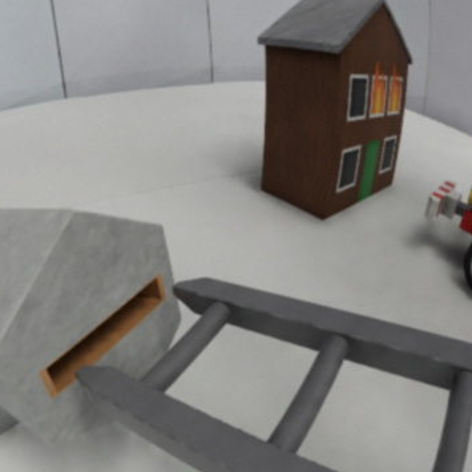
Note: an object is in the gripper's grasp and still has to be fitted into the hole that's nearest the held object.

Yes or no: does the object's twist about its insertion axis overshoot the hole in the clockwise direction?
No
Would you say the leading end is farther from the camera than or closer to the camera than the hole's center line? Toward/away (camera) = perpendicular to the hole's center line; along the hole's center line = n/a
closer
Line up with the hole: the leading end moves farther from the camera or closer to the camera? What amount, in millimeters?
2.9 mm farther
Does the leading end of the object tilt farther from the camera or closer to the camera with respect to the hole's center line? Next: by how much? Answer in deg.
1° farther
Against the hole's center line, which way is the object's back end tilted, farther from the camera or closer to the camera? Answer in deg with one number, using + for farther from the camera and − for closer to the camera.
-1
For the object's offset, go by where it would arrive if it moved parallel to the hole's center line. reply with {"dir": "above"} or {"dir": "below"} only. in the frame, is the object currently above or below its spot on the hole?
{"dir": "above"}
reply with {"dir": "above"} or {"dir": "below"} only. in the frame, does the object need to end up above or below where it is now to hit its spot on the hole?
{"dir": "below"}
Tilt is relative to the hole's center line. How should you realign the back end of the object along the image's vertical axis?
Tilt it up
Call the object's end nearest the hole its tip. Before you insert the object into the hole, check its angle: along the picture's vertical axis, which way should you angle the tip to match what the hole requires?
Down
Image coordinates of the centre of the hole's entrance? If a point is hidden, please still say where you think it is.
(111,331)
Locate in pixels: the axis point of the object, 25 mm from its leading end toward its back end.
(240,368)
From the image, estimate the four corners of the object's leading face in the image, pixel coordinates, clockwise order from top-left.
(71,371), (177,279), (179,290), (76,382)
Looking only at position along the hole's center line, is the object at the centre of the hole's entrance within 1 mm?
no
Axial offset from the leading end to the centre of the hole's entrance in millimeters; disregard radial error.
7.3 mm
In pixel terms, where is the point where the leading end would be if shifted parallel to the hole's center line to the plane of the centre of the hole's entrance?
(106,319)
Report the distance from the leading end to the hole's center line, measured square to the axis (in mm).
3.6
